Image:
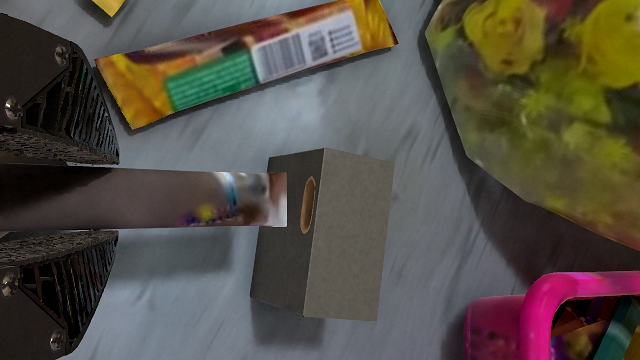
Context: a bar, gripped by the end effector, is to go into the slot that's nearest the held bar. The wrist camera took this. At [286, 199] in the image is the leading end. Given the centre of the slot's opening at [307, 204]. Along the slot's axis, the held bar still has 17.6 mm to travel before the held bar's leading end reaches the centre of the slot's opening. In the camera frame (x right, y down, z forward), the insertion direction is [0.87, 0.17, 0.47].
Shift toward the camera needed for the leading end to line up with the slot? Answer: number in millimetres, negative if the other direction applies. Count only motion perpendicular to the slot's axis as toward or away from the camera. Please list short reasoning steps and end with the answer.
Leading end at [286, 199], slot at [307, 204]
Gap along the axis ≈ 17.6 mm
Pushed straight in, it lands at [323, 205]
Its miss has a component of 16.0 px toward the camera
Scale that way ≈ 1.09 px/mm
Offset = 16.0 / 1.09 = 14.7 mm
So: -14.7
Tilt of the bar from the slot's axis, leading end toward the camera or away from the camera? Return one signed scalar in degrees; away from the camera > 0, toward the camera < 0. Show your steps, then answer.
If it were straight, the bar would be seen about 65° from end-on
It's seen about 55° from end-on
Its tail end leans 65 - 55 = 10° toward the camera, so its leading end points away from the camera
So: 10
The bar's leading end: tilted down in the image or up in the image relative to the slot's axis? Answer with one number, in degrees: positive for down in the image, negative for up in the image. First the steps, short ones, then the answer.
Leading end at [286, 199]
50 mm back along its center line: [171, 198]
If it were straight, that would be at [165, 179]
The difference has a component of 17.9 px down in the image
At about 2.77 px/mm, that's 17.9 / 2.77 = 6.5 mm
Its tail end leans asin(6.5 / 50) = 7° that way, so its leading end points up in the image
So: -7
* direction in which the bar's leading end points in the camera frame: [0.78, 0.03, 0.62]
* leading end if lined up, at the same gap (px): [272, 198]
